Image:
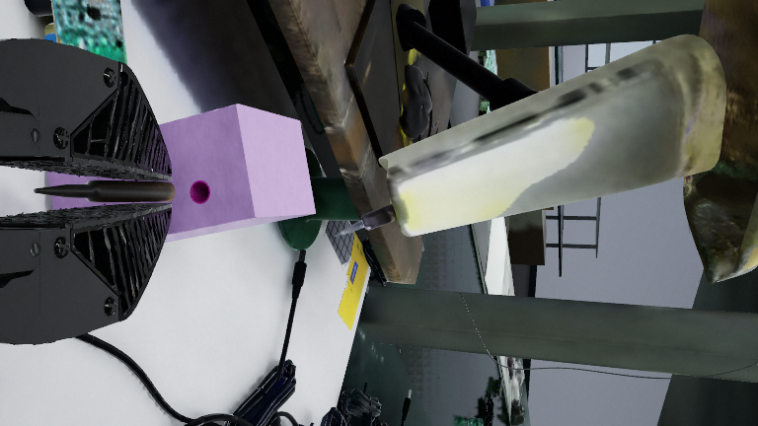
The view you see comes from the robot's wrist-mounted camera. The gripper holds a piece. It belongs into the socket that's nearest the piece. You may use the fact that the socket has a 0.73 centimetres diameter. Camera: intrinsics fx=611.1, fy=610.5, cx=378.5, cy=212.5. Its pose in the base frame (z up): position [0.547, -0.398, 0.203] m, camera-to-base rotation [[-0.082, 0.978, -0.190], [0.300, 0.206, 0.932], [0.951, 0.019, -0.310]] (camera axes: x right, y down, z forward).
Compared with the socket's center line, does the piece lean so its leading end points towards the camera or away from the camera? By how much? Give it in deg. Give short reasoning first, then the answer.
If it were straight, the piece would be seen about 37° from end-on
It's seen about 50° from end-on
Its tail end leans 50 - 37 = 13° away from the camera, so its leading end points towards the camera
Answer: towards, 13 degrees
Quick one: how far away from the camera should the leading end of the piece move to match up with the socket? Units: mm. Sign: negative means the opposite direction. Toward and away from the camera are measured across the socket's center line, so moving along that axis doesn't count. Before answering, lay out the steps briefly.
Leading end at (168, 191), socket at (200, 192)
Gap along the axis ≈ 14.8 mm
Pushed straight in, it lands at (195, 192)
Its miss has a component of 4.7 px away from the camera
Scale that way ≈ 2.4 px/mm
Offset = 4.7 / 2.4 = 2.0 mm
Answer: -2.0
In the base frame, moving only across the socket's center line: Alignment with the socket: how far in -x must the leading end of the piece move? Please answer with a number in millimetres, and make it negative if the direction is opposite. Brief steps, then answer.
Move down in the image ≈ 0.1 mm, along [0.97, 0.23, 0.00]
Move away from the camera ≈ -2.0 mm, along [0.00, 0.00, -1.00]
x: 0.1 × 0.97 + -2.0 × 0.0 = 0.1 mm
Answer: -0.1
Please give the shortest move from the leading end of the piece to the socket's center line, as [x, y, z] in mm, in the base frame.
[0.1, 0.0, 2.0]
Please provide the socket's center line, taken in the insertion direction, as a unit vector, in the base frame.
[-0.23, 0.97, 0.00]
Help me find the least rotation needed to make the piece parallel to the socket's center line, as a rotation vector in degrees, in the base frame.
[-13, -3, 0]
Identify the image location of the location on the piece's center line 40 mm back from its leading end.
(51, 190)
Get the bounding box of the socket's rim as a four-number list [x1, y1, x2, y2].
[191, 181, 209, 202]
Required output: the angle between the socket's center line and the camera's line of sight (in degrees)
34 degrees
